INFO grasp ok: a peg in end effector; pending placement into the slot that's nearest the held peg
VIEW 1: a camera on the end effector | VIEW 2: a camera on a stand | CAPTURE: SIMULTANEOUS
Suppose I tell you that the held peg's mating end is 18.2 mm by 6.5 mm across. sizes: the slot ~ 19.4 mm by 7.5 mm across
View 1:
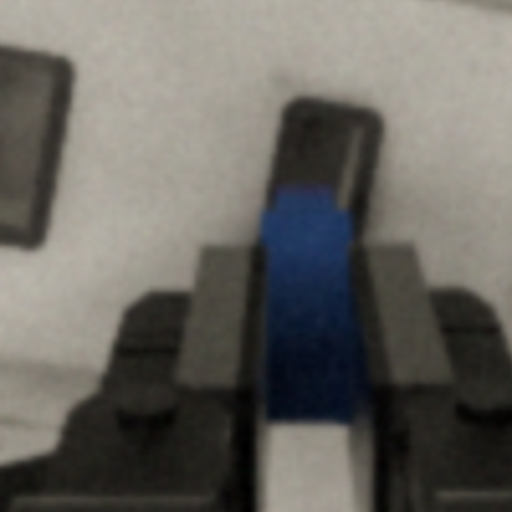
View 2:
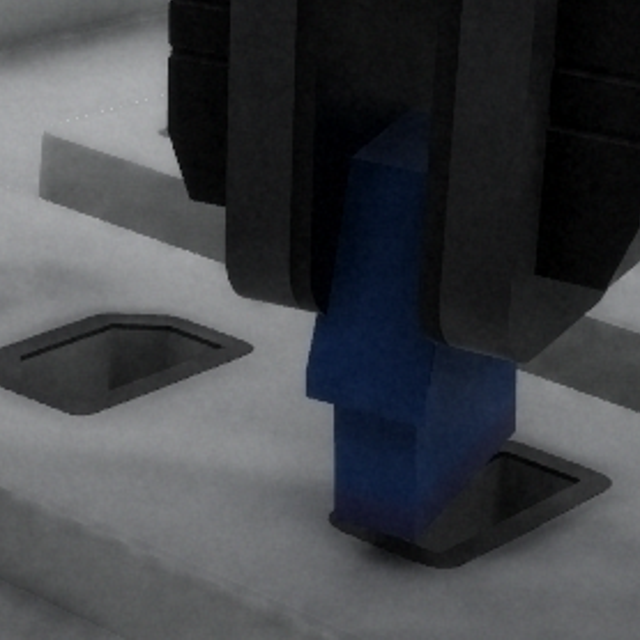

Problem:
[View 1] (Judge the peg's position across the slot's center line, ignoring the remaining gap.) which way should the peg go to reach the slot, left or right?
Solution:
right
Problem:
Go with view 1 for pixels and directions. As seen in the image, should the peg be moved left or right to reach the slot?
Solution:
Right
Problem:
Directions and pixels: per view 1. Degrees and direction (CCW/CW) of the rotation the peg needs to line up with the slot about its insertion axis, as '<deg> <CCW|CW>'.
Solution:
11.0 CW
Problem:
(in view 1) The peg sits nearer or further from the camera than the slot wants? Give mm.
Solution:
Further, 5.3 mm.
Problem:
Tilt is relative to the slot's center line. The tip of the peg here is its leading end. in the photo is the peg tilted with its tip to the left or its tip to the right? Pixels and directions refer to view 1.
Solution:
right
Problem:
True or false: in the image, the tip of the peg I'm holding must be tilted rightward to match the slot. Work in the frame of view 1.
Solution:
False
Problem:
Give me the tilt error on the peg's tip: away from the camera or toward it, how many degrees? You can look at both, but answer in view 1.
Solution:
Toward the camera, 7.1°
